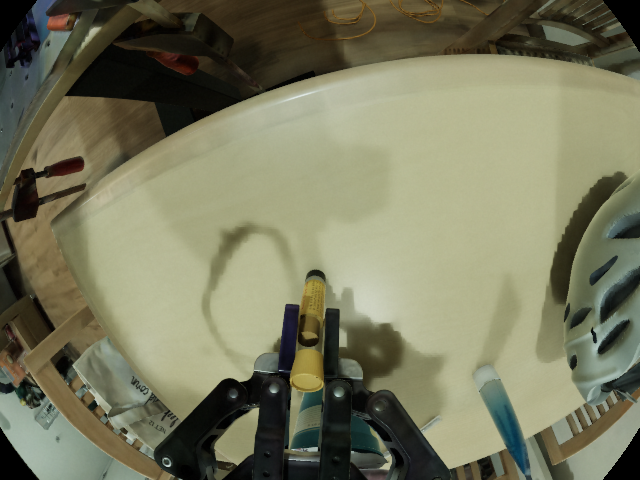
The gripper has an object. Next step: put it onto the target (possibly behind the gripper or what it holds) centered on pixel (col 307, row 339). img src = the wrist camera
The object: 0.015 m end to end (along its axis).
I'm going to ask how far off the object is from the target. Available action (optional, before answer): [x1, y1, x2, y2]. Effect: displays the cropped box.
[250, 310, 350, 410]
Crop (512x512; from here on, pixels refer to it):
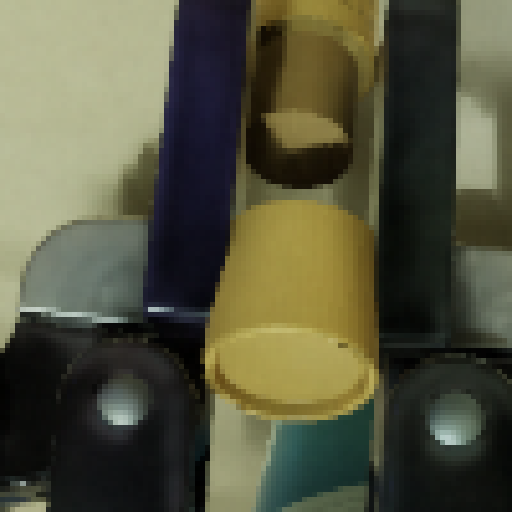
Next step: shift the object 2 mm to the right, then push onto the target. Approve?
Not yet. That move goes the wrong way. Move the object 2 mm to the left. Then push it straight on.
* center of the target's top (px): (296, 150)
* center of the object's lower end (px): (300, 249)
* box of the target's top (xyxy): [240, 110, 352, 188]
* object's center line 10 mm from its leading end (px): (293, 331)
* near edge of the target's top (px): (301, 110)
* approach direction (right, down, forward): [0.05, -0.37, 0.93]
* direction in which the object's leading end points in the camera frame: [0.03, -0.40, 0.92]
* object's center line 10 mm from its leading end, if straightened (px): (290, 329)
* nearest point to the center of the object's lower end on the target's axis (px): (283, 246)
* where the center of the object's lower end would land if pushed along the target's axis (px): (311, 154)
